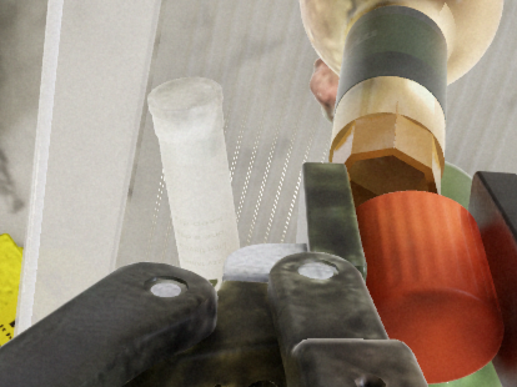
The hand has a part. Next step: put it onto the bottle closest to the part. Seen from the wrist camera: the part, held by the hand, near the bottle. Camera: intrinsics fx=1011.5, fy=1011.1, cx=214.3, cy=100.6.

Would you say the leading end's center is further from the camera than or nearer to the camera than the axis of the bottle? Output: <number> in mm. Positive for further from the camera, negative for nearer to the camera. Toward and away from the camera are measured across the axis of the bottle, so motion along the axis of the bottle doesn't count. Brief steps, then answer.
Leading end at (407, 240), bottle at (383, 195)
Gap along the axis ≈ 9.3 mm
Pushed straight on, it lands at (408, 208)
Its miss has a component of 11.1 px further from the camera
Scale that way ≈ 4.95 px/mm
Offset = 11.1 / 4.95 = 2.2 mm
Answer: 2.2

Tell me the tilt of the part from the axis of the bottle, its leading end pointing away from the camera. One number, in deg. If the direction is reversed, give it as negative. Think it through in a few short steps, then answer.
Leading end at (407, 240)
20 mm back along its center line: (424, 341)
If it were straight, that would be at (403, 322)
The difference has a component of 19.0 px further from the camera
At about 5.35 px/mm, that's 19.0 / 5.35 = 3.6 mm
Its rear end leans asin(3.6 / 20) = 10° that way, so its leading end points nearer to the camera
Answer: -10
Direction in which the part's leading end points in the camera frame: [0.02, -0.62, 0.78]
